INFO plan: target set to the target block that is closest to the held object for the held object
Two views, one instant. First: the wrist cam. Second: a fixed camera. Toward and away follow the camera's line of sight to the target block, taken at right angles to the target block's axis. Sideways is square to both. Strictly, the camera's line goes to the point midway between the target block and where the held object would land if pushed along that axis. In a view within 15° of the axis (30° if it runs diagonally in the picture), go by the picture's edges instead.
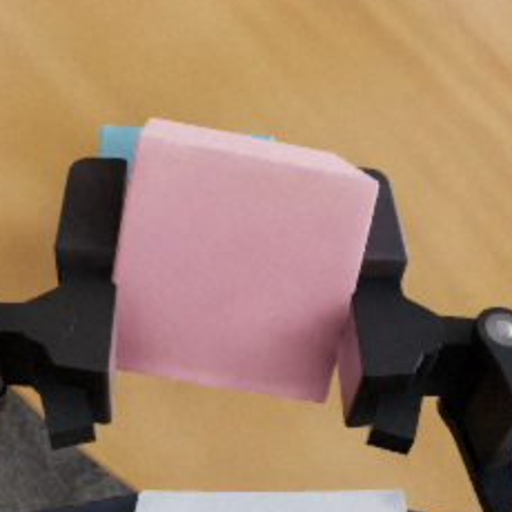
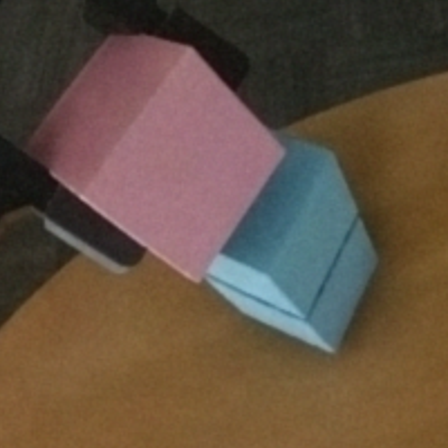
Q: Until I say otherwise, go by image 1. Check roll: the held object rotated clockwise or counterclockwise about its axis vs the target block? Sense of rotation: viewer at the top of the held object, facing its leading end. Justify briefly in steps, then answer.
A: Across its leading end, its midline runs from (131, 209) to (315, 244)
Matched to the target block, that would run from (129, 221) to (317, 232)
So it's rolled about 7° clockwise
Answer: clockwise
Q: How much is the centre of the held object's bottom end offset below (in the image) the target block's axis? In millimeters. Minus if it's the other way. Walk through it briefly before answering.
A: Leading end at (224, 227), target block at (181, 215)
Gap along the axis ≈ 7.2 mm
Pushed straight on, it lands at (221, 233)
Its miss has a component of 17.8 px down in the image
Scale that way ≈ 5.89 px/mm
Offset = 17.8 / 5.89 = 3.0 mm
Answer: 3.0
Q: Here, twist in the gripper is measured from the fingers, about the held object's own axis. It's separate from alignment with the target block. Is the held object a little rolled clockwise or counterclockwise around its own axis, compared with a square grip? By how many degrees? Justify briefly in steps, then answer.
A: Across its leading end, its midline runs from (131, 209) to (315, 244)
Square in the fingers, that would run from (129, 222) to (317, 231)
So it's rolled about 8° clockwise
Answer: 8 degrees clockwise
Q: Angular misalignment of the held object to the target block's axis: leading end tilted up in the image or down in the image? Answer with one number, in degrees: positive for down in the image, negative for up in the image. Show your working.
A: Leading end at (224, 227)
30 mm back along its center line: (236, 277)
If it were straight, that would be at (237, 191)
The difference has a component of 84.1 px down in the image
At about 8.11 px/mm, that's 84.1 / 8.11 = 10.4 mm
Its top leans asin(10.4 / 30) = 20° that way, so its leading end points up in the image
Answer: -20
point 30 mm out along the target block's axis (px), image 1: (182, 178)
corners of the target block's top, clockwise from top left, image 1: (99, 123), (274, 133), (267, 310), (85, 300)
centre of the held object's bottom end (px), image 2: (200, 193)
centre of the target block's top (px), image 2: (239, 185)
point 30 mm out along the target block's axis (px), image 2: (186, 106)
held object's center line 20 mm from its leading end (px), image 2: (134, 134)
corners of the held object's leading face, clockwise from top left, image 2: (204, 117), (288, 150), (200, 285), (124, 231)
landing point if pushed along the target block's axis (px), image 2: (213, 209)
